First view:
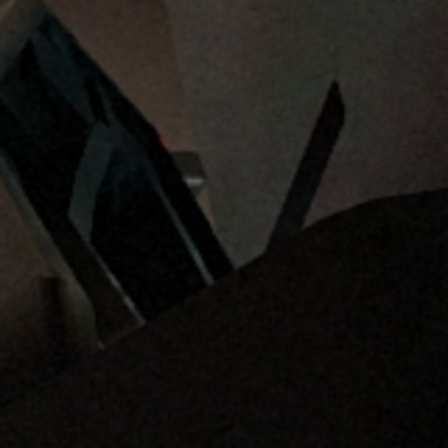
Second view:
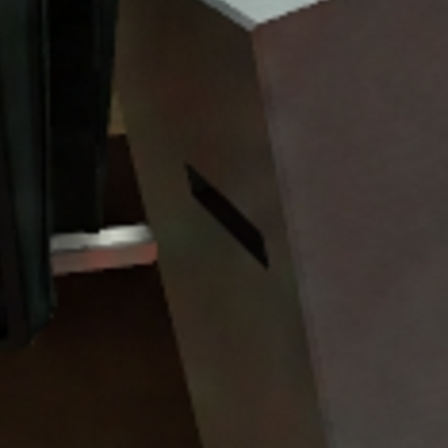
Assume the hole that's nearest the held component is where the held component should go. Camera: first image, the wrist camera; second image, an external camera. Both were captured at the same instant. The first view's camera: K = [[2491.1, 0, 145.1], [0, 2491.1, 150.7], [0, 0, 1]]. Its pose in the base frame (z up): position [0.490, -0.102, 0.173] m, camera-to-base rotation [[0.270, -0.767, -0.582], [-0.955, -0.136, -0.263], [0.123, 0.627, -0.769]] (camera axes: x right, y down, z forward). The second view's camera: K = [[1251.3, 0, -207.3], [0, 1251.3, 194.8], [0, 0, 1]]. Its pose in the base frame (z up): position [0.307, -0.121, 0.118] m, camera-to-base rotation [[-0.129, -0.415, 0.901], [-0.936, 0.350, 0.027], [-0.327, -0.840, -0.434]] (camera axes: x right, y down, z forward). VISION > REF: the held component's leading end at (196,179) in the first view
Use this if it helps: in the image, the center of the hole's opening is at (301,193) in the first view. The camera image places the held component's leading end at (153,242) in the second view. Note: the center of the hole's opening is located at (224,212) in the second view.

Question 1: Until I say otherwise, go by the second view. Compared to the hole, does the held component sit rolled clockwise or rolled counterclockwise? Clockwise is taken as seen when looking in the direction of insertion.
clockwise
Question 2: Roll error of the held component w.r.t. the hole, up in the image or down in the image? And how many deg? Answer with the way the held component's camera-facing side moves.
down, 11.1 deg
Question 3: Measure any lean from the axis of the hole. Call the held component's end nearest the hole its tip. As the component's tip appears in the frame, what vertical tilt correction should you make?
Tip tilted up
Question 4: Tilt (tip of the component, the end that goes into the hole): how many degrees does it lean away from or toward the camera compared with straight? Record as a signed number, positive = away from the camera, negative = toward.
5.3°
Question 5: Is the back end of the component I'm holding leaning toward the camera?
Yes.
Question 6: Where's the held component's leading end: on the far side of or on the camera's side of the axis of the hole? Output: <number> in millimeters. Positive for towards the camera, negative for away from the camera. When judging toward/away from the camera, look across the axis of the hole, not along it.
0.0
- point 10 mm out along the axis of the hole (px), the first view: (147,172)
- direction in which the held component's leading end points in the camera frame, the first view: [0.88, 0.02, 0.47]
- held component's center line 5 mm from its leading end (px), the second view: (97,249)
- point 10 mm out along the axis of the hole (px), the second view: (117,252)
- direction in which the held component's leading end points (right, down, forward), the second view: [0.99, -0.11, 0.03]
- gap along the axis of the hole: 6.8 mm
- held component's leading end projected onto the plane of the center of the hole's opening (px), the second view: (226,215)
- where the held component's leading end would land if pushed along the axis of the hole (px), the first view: (299,193)
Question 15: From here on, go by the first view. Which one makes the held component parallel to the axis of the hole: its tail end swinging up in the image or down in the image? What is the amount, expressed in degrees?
up, 6.2 deg
